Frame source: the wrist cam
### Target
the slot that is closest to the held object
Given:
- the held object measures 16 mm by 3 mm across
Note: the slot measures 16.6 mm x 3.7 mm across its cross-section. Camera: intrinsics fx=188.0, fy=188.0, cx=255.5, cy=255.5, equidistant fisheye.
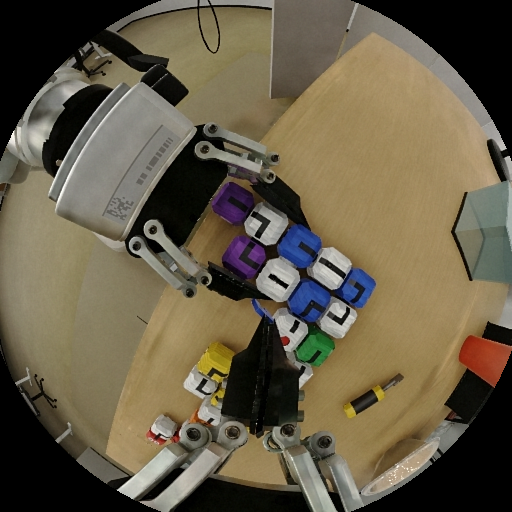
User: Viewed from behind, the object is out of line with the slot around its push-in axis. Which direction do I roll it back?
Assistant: Counterclockwise
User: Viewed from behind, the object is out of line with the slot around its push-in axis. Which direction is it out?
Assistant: Clockwise
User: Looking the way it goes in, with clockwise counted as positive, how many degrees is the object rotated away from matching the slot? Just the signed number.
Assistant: +13
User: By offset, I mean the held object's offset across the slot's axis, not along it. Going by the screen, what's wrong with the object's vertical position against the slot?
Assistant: It's low
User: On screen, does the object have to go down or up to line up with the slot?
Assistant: Up
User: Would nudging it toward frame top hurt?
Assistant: No
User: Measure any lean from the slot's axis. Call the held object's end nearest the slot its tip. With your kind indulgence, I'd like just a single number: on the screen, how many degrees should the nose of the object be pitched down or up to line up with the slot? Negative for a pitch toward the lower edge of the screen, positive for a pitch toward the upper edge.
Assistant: -4°
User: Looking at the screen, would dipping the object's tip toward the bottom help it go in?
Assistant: Yes
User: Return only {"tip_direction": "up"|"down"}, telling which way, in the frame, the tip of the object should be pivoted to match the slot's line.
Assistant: {"tip_direction": "down"}
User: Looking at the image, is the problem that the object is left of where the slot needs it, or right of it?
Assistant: It's left of it.
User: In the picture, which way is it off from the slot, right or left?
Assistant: left
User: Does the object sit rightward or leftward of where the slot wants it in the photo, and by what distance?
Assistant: Leftward, 14.0 mm
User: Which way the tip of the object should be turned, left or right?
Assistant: It should be turned to the right.
